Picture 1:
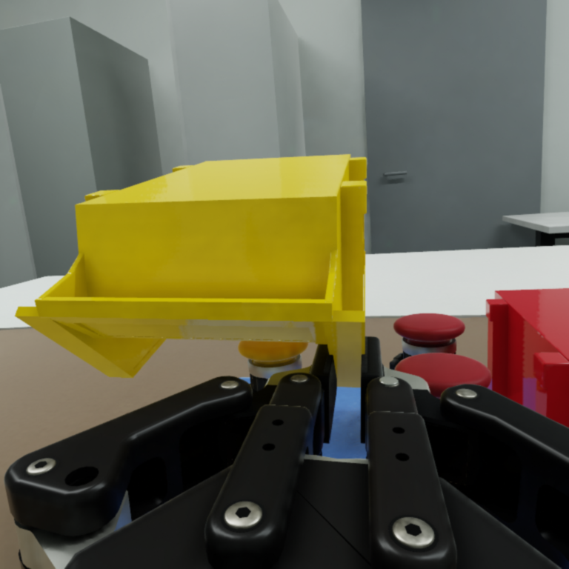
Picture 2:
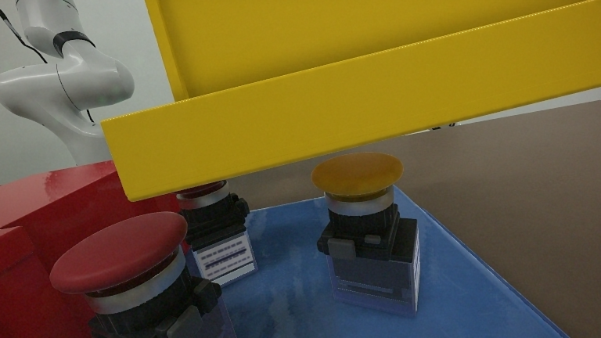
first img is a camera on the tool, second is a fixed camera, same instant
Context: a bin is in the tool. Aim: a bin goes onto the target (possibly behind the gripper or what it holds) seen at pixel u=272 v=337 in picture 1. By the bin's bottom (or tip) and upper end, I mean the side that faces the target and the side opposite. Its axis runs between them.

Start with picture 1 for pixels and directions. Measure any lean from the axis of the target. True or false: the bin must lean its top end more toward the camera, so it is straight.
False
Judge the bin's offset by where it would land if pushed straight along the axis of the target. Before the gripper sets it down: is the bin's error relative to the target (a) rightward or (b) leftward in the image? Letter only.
b
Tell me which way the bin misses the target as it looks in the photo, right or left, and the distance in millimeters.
Left, 2.9 millimeters
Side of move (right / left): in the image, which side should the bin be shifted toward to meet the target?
Right
